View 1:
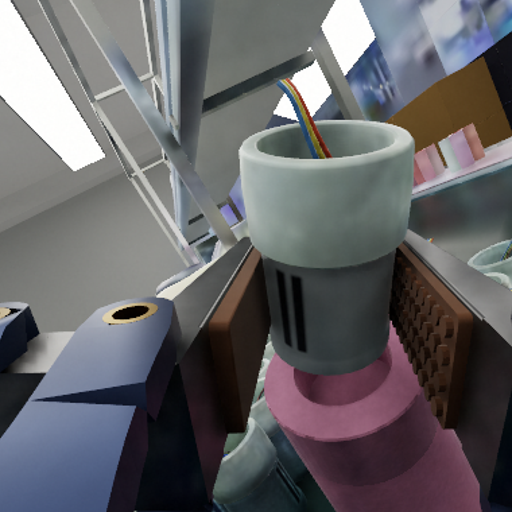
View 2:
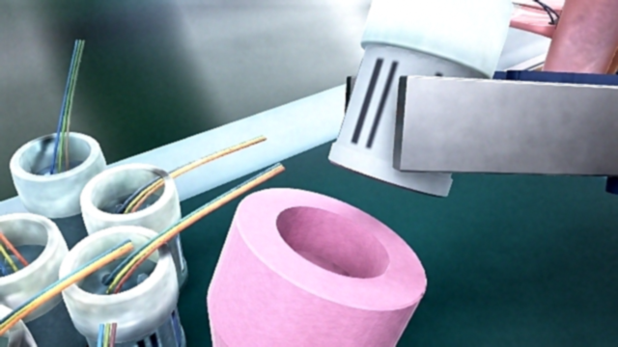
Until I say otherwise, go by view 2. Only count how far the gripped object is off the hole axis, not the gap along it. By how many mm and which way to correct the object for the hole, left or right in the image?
6.3 mm left
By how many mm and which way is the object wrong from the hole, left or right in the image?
6.3 mm right
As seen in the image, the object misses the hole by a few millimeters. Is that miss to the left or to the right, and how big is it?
To the right, 6.3 mm
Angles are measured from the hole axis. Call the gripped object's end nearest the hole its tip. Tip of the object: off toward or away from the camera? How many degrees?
Toward, 14°
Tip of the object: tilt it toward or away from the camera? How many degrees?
Away, 14°
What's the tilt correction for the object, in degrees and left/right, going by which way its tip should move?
7° left
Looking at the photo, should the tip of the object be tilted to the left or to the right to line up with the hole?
To the left.
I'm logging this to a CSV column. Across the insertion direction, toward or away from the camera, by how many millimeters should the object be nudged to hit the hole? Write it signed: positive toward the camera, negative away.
4.5
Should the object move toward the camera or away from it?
toward
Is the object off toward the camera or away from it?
away
